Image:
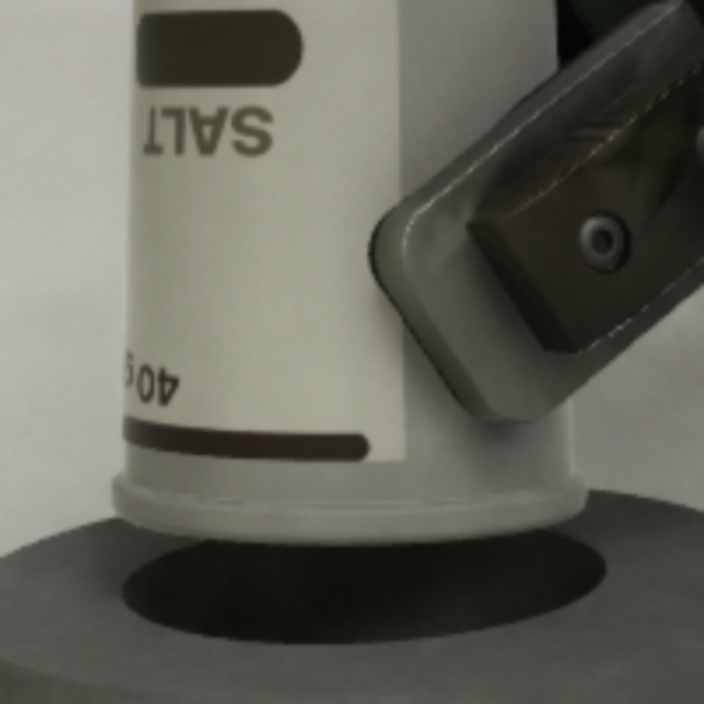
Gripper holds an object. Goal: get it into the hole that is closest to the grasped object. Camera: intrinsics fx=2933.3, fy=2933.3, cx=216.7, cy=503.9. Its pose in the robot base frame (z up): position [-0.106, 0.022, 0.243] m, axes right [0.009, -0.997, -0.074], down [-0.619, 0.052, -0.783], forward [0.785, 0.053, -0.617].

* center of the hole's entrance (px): (362, 575)
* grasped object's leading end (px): (347, 512)
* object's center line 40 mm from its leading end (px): (348, 77)
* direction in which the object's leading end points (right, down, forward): [0.00, 0.99, 0.14]
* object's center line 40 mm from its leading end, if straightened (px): (324, 79)
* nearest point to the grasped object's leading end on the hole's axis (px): (359, 511)
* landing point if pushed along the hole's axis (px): (351, 576)

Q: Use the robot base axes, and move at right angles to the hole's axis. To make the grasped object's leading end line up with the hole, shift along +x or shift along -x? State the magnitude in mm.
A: -x, 0.1 mm

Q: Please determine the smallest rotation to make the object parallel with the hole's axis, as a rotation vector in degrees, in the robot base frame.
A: [-3, -6, 1]

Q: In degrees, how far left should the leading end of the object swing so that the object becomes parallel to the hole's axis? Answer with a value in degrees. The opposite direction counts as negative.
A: -3

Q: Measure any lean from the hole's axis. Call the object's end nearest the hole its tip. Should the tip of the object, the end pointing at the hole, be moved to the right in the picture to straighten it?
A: Yes

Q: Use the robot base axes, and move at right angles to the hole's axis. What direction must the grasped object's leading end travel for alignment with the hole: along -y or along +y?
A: -y

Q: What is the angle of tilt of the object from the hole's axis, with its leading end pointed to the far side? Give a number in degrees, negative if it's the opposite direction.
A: -6

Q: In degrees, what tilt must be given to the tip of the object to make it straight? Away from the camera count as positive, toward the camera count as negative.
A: +6°

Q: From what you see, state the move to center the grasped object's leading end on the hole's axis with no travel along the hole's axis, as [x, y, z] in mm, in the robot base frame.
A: [-0.1, -1.1, 0.0]
